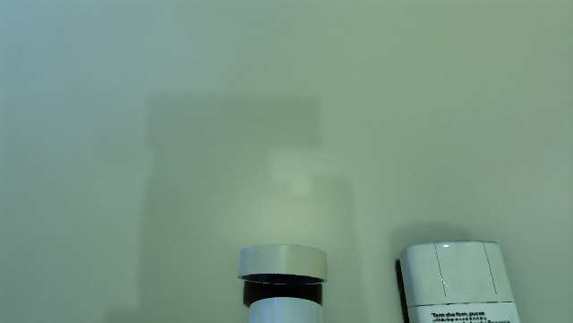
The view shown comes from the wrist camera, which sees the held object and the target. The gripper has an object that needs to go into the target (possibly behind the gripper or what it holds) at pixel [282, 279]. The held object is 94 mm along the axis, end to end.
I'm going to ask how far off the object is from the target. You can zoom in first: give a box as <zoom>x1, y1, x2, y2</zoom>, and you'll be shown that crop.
<zoom>180, 143, 360, 323</zoom>
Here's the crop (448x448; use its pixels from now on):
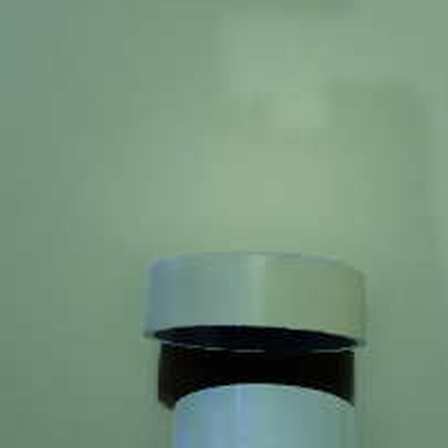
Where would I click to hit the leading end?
[264, 412]
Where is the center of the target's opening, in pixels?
[254, 340]
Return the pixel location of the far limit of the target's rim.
[255, 350]
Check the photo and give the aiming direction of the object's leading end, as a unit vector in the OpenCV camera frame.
[0.02, -0.79, 0.61]
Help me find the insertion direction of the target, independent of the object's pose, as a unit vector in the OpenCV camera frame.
[0.04, -0.91, 0.41]
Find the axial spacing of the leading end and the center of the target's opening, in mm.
12 mm
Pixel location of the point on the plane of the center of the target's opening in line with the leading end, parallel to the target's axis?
[267, 341]
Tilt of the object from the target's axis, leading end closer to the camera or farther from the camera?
Farther
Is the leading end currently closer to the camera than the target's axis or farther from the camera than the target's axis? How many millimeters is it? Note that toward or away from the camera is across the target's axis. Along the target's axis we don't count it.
Unclear from this view: probably between 6 mm closer and 8 mm farther. I'd look again from closer, or from another side.
